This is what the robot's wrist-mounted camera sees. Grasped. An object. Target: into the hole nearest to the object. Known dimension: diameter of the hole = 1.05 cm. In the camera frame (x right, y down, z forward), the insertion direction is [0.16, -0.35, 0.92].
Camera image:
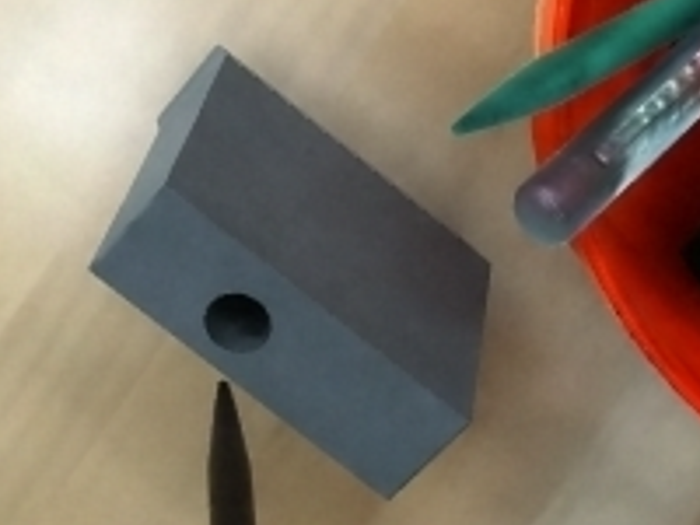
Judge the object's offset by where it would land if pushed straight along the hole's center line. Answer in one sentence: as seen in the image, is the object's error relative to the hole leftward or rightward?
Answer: Its error is rightward.
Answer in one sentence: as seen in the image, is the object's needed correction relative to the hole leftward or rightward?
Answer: Its needed correction is leftward.
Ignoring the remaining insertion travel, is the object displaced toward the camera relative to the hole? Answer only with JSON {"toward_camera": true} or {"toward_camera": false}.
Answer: {"toward_camera": false}
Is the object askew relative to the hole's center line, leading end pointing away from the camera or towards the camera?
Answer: Away
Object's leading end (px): (223, 384)
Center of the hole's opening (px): (237, 323)
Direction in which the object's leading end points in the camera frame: [-0.08, -0.35, 0.93]
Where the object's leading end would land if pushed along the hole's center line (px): (238, 339)
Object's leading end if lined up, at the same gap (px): (222, 367)
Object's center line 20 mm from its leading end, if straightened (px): (195, 466)
